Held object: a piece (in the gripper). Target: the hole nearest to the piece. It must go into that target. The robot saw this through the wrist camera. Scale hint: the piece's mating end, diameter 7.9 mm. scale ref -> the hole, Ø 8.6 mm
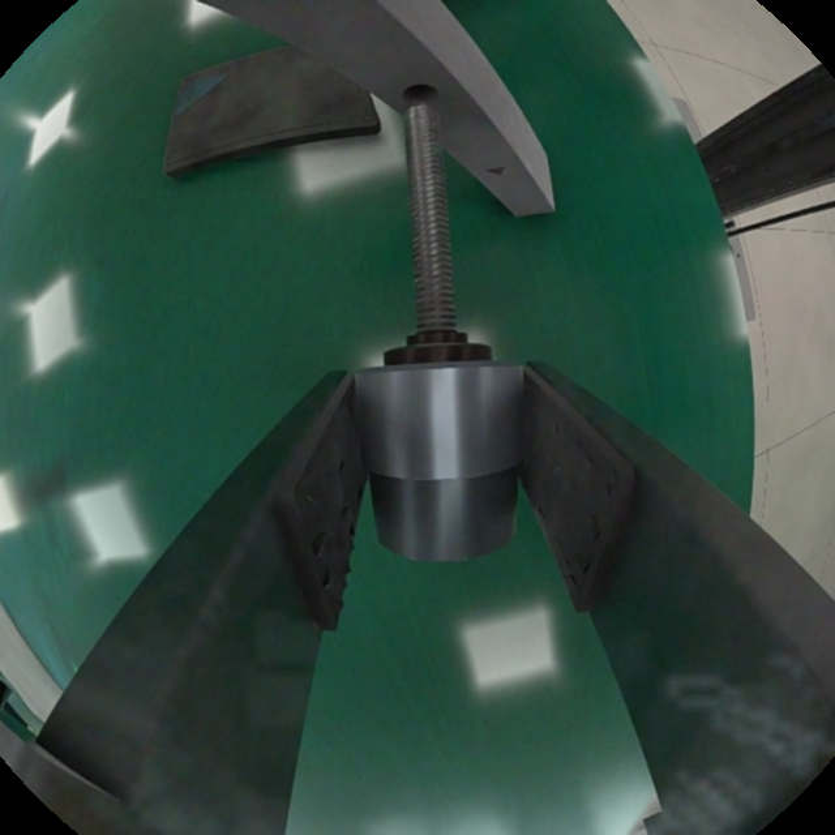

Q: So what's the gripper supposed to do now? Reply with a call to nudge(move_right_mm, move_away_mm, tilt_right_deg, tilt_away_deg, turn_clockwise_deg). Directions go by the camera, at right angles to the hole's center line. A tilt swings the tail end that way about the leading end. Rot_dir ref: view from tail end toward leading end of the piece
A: nudge(0.2, 3.3, -1, 3, 0)

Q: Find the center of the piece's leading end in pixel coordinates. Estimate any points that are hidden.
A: (421, 115)

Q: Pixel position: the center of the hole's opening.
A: (420, 94)

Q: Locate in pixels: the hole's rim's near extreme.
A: (419, 84)

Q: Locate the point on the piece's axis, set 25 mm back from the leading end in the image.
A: (428, 205)

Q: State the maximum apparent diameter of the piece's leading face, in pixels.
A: 36

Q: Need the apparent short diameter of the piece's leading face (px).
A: 20

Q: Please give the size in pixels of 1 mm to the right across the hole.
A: 4.1

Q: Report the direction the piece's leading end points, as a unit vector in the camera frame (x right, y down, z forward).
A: [-0.06, -0.99, -0.12]

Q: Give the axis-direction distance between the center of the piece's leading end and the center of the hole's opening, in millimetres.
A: 9.6

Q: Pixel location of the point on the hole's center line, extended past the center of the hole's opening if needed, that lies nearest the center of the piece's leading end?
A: (422, 123)

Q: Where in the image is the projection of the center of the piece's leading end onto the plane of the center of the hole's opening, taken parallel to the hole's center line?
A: (419, 86)

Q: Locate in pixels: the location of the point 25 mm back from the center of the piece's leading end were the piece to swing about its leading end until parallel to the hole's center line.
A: (427, 208)
